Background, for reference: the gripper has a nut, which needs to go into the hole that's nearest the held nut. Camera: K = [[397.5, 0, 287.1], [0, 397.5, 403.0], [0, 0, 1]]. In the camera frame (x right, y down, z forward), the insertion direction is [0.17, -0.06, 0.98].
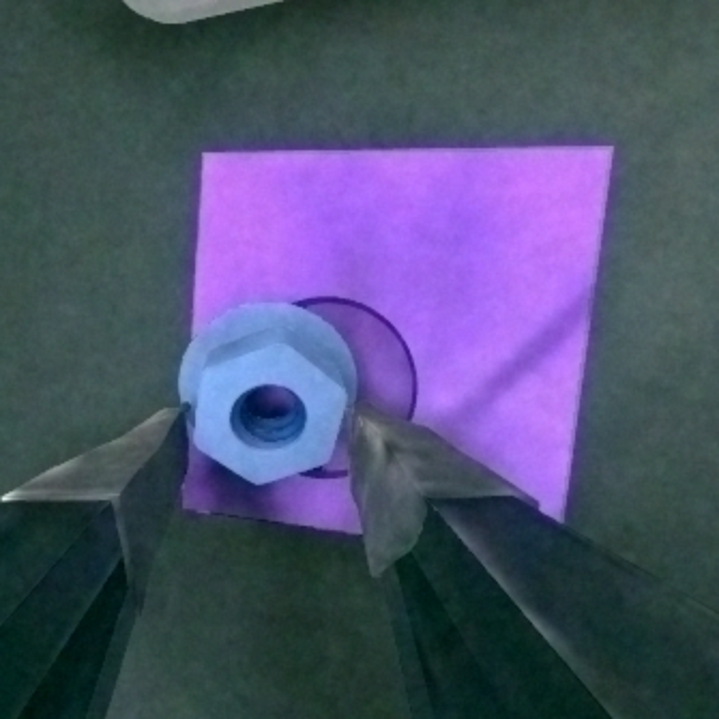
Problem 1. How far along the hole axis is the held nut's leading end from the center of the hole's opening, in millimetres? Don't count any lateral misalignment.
Unclear when looking along the axis: about 3 to 14 mm. A side view would settle it.
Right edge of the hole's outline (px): [417, 389]
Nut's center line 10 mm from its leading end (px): [269, 413]
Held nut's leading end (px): [268, 388]
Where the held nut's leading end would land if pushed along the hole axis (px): [278, 387]
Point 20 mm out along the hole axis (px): [312, 391]
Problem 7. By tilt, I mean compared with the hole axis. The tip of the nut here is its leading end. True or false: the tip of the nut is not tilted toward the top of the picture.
False
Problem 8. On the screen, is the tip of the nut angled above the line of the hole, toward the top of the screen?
Yes
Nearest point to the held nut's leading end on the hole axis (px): [318, 390]
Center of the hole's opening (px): [322, 388]
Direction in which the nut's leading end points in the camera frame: [-0.04, -0.45, 0.89]
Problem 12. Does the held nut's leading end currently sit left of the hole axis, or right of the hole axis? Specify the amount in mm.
Left, 9.6 mm
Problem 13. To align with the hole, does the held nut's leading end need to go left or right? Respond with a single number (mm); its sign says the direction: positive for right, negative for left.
9.6
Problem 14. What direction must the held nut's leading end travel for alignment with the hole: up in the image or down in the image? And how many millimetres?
Down, 0.2 mm
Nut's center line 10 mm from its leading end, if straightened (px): [256, 390]
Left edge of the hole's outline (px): [235, 388]
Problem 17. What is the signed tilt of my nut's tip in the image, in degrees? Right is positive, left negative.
-12°
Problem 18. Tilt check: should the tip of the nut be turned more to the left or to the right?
right
